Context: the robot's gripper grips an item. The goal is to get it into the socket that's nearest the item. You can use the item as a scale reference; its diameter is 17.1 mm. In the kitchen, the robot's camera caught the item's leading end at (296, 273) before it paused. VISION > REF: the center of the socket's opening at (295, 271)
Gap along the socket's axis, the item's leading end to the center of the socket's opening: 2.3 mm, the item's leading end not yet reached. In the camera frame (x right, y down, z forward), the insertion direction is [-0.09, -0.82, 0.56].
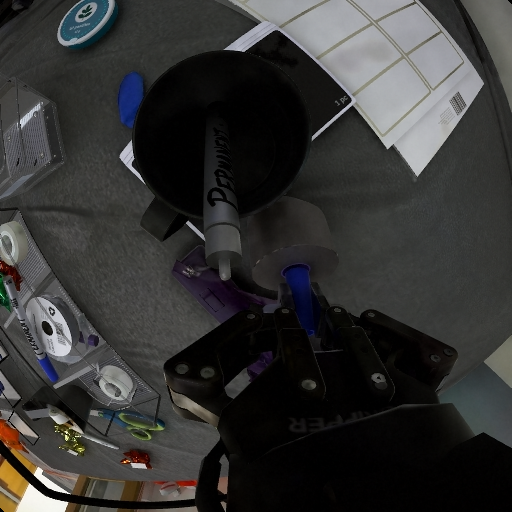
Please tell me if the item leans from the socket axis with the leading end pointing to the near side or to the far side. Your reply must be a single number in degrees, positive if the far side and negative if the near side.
4

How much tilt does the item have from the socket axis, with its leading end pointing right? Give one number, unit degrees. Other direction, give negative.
4

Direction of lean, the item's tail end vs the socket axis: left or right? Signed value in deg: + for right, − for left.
-4

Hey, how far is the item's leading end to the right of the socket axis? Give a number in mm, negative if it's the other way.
0
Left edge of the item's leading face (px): (285, 275)
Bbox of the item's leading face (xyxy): [285, 267, 308, 280]
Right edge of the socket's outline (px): (309, 268)
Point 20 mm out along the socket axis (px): (300, 296)
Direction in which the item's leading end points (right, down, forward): [-0.01, -0.80, 0.60]
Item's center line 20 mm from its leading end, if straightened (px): (301, 299)
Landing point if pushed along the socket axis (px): (296, 271)
